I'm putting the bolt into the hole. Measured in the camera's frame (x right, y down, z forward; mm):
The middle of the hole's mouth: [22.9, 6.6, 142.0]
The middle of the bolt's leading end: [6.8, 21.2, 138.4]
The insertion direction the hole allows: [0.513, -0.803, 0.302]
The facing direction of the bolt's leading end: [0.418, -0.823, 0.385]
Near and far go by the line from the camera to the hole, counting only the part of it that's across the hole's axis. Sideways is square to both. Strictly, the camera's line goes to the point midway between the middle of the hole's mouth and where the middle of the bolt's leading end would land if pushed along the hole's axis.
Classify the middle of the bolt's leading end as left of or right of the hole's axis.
left
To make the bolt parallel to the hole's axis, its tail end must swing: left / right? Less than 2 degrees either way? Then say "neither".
left
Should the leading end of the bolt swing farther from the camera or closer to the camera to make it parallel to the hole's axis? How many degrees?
4.3 degrees closer
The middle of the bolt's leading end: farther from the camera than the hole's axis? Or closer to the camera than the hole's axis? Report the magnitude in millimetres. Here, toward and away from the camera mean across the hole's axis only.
2.0 mm farther
